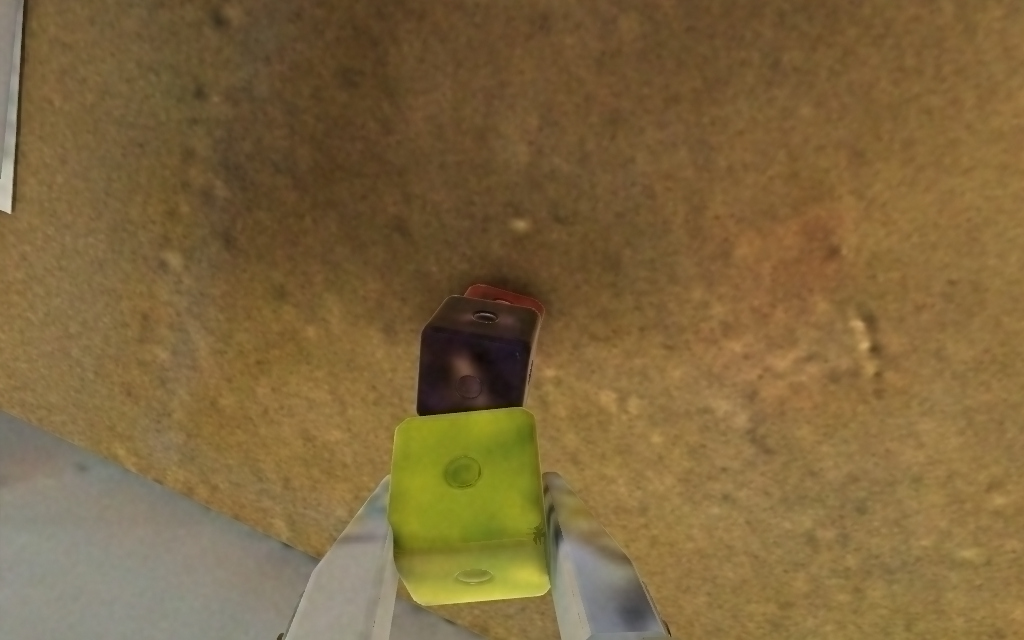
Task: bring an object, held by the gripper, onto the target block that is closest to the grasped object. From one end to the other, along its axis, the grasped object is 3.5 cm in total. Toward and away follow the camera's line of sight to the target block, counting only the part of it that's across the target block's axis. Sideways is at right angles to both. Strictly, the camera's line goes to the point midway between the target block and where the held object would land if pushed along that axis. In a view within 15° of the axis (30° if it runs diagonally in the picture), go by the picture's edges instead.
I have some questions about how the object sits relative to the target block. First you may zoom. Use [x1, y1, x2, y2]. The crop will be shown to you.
[280, 220, 700, 640]
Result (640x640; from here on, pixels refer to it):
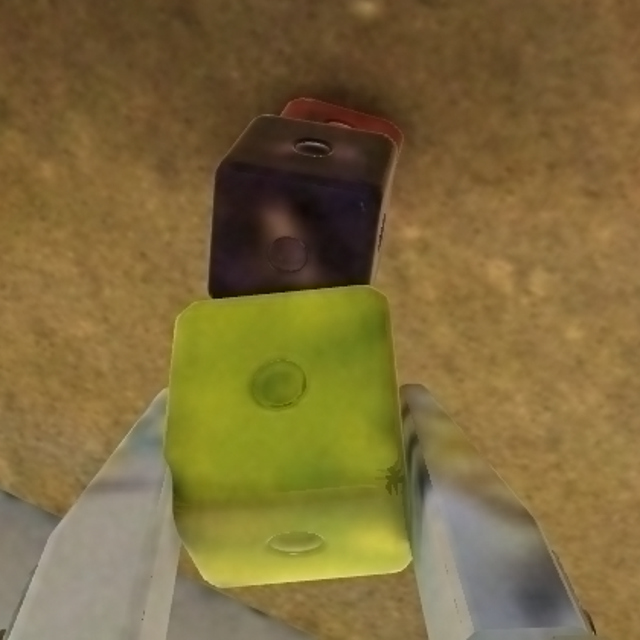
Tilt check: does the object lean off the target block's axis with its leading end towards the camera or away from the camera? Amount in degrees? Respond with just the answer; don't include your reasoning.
towards, 19°
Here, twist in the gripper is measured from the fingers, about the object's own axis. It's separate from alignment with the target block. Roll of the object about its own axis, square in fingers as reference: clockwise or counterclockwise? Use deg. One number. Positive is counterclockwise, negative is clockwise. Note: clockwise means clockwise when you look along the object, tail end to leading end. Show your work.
Across its leading end, its midline runs from [198, 352] to [390, 334]
Square in the fingers, that would run from [196, 344] to [390, 342]
So it's rolled about 9° counterclockwise
Answer: +9
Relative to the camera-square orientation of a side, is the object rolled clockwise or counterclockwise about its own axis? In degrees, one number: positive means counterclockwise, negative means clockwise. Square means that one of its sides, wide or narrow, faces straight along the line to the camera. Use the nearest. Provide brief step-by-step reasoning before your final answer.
Across its leading end, its midline runs from [198, 352] to [390, 334]
Square to the camera, that would run from [196, 345] to [390, 341]
So it's rolled about 8° counterclockwise
Answer: +8
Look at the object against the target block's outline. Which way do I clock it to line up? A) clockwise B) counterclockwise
A
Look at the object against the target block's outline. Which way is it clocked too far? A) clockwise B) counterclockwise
B
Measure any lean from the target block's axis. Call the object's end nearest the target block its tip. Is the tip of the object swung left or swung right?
It's swung left.
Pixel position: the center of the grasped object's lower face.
[294, 343]
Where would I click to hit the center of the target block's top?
[287, 255]
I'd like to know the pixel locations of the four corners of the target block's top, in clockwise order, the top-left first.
[214, 168], [377, 197], [357, 337], [205, 308]
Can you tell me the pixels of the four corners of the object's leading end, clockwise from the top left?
[176, 296], [384, 276], [396, 383], [217, 400]
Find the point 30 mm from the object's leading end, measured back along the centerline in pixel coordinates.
[295, 509]
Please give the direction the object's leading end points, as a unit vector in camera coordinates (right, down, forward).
[-0.05, -0.72, 0.70]
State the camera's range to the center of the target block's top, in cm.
19.4 cm
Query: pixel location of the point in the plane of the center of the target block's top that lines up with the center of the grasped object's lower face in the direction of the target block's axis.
[326, 258]
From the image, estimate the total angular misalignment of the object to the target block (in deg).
26°
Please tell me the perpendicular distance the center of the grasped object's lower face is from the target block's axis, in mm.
8.3 mm
